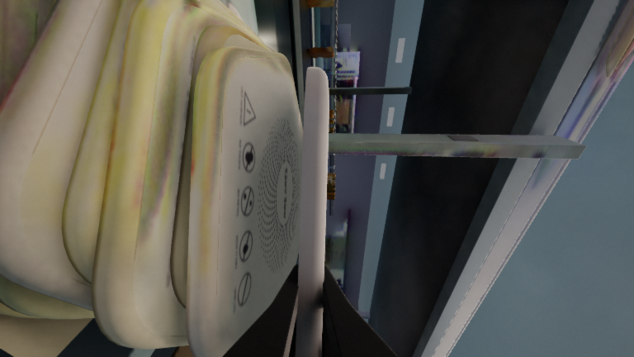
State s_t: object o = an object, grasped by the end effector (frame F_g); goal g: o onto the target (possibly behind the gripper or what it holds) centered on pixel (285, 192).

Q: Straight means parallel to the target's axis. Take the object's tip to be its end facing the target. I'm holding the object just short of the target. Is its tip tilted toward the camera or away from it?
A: Toward the camera.
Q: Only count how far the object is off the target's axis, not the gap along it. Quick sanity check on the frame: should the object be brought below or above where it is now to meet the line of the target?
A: Above
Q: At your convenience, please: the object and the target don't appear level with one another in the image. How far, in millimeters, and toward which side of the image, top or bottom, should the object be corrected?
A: Toward the top, 14.6 mm
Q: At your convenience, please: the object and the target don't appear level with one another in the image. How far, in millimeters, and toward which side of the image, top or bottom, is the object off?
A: Toward the bottom, 14.6 mm
